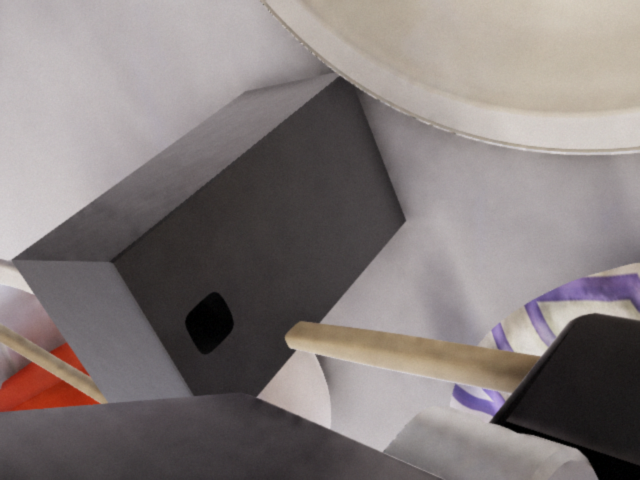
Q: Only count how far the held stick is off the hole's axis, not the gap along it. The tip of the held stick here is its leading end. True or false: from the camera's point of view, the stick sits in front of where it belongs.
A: False
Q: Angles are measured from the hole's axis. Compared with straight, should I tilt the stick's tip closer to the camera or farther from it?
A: Closer to the camera.
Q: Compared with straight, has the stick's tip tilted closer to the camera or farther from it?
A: Farther from the camera.
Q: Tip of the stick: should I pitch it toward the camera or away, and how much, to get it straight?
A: Toward, 6°
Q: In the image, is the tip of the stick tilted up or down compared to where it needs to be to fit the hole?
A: up
